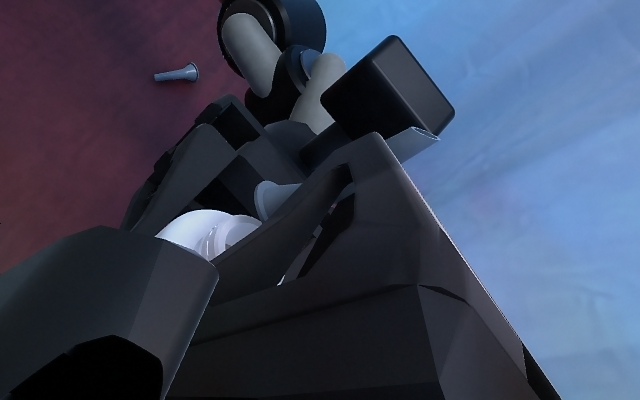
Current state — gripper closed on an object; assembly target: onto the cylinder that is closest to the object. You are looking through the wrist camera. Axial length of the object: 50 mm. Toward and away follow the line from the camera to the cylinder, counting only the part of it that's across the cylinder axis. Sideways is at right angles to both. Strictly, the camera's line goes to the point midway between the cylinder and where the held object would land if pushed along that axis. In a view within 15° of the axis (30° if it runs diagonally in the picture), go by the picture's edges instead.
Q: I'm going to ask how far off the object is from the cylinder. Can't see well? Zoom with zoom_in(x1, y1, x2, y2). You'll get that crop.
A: zoom_in(100, 20, 480, 400)
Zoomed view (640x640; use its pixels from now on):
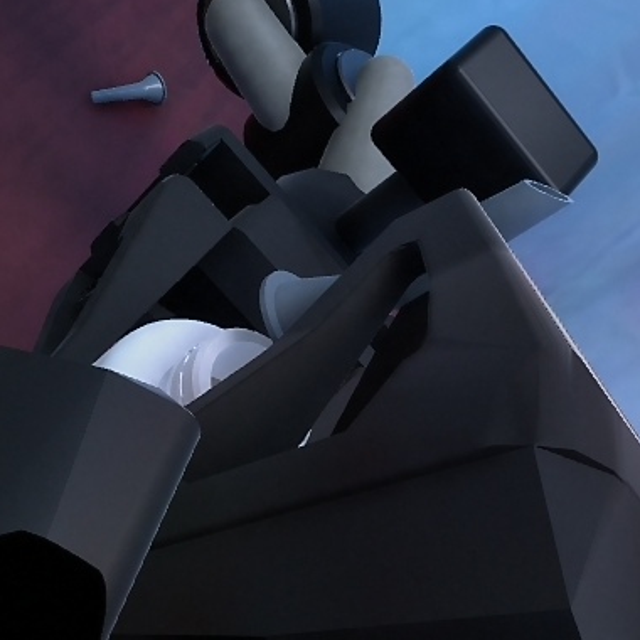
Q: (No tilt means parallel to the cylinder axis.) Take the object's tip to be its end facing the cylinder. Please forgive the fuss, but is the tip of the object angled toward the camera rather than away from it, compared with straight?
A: Yes
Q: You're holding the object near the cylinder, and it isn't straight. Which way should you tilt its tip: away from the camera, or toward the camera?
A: away
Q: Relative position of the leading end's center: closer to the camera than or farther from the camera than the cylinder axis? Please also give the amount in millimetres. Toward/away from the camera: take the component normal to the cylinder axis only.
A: Farther, 8.5 mm
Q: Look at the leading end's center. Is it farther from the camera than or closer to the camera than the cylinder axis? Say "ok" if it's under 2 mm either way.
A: Farther
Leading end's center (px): [303, 331]
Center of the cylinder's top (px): [258, 391]
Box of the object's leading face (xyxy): [259, 273, 342, 390]
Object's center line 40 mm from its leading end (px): [506, 215]
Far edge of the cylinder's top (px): [300, 362]
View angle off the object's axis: 63°
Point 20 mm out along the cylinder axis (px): [334, 341]
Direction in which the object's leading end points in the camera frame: [-0.81, 0.46, 0.36]
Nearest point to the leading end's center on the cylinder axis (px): [289, 371]
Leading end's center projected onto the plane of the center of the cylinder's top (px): [273, 351]
